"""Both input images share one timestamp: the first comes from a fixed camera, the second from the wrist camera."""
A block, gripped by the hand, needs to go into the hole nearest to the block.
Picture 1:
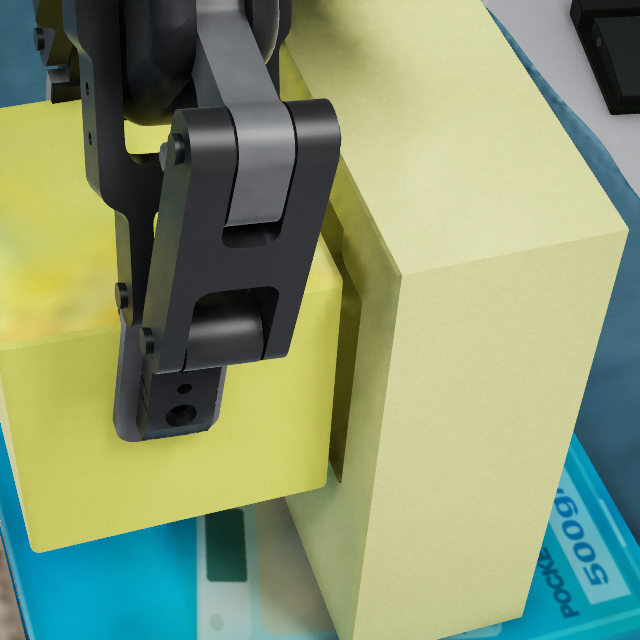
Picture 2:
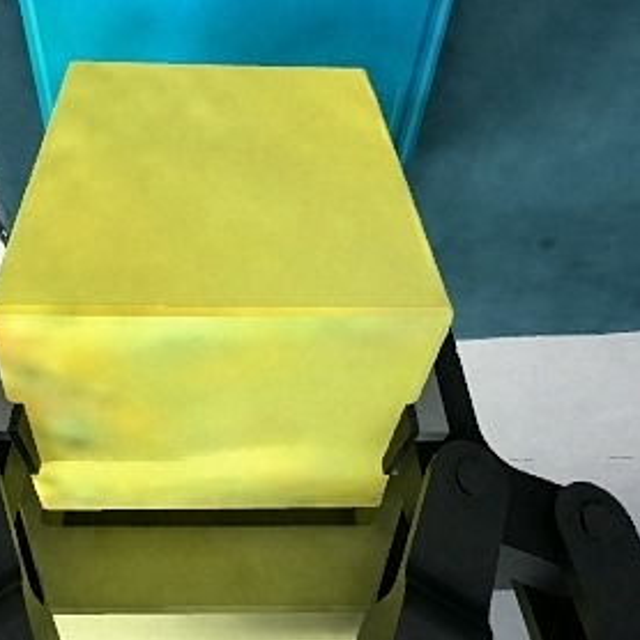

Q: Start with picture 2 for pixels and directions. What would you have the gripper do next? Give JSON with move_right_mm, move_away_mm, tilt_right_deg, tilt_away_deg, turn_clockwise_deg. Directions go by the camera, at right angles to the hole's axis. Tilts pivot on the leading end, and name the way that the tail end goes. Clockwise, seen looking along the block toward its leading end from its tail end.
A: {"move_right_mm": 0.2, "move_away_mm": -0.4, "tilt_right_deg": 0, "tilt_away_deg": -1, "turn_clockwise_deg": 1}

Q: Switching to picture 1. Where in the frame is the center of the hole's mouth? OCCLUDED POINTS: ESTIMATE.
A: (300, 272)

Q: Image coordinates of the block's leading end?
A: (289, 276)

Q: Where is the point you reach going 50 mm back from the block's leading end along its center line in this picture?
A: (76, 321)

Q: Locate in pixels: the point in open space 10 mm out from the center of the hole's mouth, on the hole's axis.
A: (258, 281)

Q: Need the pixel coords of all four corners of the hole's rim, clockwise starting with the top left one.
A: (258, 52), (365, 274), (341, 489), (250, 272)

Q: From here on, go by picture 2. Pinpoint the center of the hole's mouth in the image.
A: (214, 369)

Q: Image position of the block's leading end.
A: (214, 362)

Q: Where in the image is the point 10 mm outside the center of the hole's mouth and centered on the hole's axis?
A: (215, 347)

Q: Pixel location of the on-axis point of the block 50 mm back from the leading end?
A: (220, 228)

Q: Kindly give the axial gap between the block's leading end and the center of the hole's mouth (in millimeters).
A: 2.6 mm

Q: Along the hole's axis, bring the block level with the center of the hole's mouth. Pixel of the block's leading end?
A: (213, 367)

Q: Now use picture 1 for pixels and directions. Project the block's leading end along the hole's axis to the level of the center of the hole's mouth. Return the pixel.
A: (300, 274)

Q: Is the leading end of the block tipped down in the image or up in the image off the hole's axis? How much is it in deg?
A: up, 1 deg
